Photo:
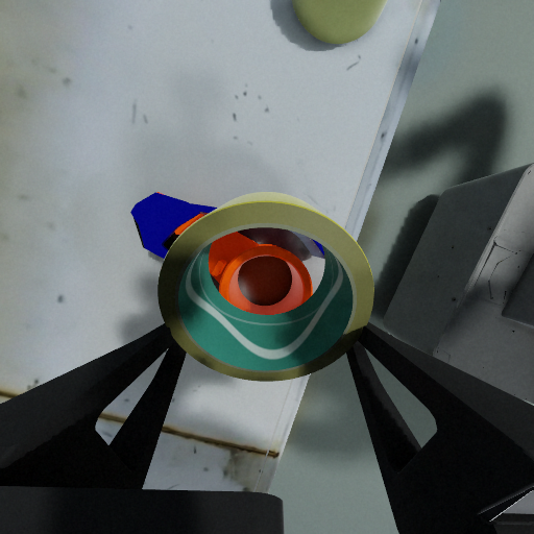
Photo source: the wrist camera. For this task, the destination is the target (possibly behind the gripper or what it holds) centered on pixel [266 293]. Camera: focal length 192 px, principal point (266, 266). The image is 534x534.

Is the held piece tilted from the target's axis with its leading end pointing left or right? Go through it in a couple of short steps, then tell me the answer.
Leading end at (266, 268)
30 mm back along its center line: (265, 293)
If it were straight, that would be at (267, 276)
The difference has a component of 1.9 px left
At about 1.96 px/mm, that's 1.9 / 1.96 = 1.0 mm
Its rear end leans asin(1.0 / 30) = 2° that way, so its leading end points right
Answer: Right
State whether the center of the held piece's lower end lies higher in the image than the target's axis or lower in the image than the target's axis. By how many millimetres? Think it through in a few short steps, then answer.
Leading end at (266, 268), target at (266, 293)
Gap along the axis ≈ 22.8 mm
Pushed straight on, it lands at (265, 264)
Its miss has a component of 28.5 px up in the image
Scale that way ≈ 1.26 px/mm
Offset = 28.5 / 1.26 = 22.6 mm
Answer: Higher, 22.6 mm
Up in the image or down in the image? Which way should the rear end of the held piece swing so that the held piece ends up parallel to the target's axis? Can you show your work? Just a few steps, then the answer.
Leading end at (266, 268)
30 mm back along its center line: (265, 293)
If it were straight, that would be at (267, 276)
The difference has a component of 17.8 px down in the image
At about 1.93 px/mm, that's 17.8 / 1.93 = 9.2 mm
Its rear end leans asin(9.2 / 30) = 18° that way, so its leading end points up in the image
Answer: Up
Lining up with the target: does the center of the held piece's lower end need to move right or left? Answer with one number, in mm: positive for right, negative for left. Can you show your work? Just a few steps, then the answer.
Leading end at (266, 268), target at (266, 293)
Gap along the axis ≈ 22.8 mm
Pushed straight on, it lands at (265, 264)
Its miss has a component of 0.4 px left
Scale that way ≈ 1.28 px/mm
Offset = 0.4 / 1.28 = 0.3 mm
Answer: +0.3
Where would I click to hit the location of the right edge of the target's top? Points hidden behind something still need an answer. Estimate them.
(312, 292)
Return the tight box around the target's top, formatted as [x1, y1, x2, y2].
[219, 246, 312, 337]
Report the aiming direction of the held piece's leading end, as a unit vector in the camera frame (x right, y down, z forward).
[0.01, -0.42, 0.91]
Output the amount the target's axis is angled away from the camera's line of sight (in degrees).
15°
